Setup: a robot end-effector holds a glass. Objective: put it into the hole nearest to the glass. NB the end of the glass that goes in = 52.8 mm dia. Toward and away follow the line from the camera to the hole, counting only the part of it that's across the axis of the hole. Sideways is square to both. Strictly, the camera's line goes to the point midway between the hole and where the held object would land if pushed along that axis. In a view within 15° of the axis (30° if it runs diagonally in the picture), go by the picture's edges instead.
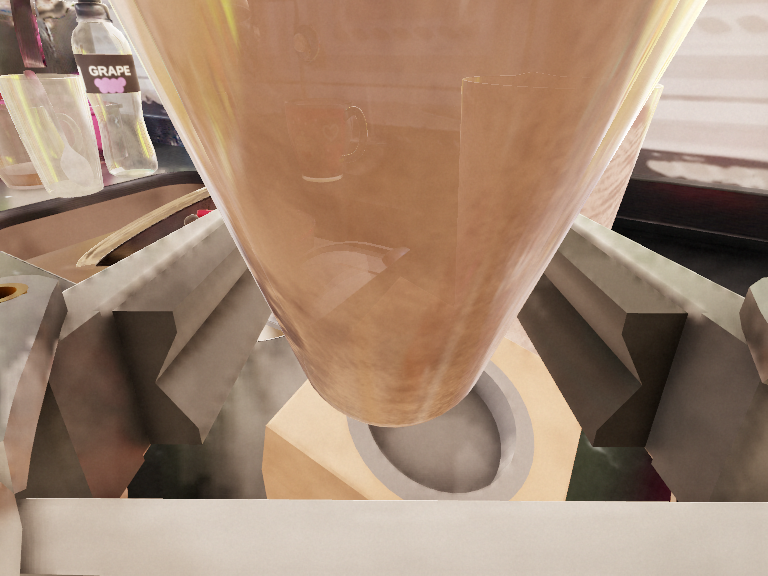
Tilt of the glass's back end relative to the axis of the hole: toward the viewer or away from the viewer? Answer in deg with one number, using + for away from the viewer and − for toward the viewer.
-14
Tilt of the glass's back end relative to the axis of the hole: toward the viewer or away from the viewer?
toward
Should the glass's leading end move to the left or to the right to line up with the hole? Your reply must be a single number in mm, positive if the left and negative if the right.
-23.8
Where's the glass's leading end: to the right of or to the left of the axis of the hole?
left
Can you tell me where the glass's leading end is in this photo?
[392, 340]
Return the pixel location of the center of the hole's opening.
[441, 410]
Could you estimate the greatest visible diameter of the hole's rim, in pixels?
165
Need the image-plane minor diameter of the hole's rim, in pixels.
131
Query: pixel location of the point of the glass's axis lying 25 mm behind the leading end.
[393, 288]
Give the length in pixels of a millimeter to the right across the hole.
3.0
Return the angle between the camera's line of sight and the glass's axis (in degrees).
29
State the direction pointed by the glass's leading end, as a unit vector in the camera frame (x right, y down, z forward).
[0.00, 0.59, 0.81]
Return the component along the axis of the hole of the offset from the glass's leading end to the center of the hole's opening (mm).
33.7
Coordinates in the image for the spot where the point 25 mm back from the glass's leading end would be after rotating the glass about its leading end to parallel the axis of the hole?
[417, 278]
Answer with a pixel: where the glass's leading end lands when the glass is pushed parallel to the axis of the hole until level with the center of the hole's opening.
[367, 400]
